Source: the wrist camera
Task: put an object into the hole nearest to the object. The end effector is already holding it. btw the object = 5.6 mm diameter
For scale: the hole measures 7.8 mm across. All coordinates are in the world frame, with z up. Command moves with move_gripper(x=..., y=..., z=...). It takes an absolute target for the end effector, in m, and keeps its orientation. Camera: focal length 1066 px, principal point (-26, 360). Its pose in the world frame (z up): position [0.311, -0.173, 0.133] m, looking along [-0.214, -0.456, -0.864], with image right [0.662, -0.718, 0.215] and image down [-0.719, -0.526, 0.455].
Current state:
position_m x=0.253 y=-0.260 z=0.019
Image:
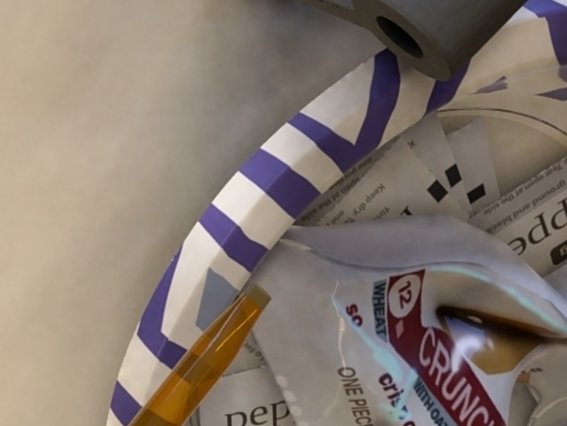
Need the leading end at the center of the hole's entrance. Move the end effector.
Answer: move_gripper(x=0.288, y=-0.252, z=0.013)
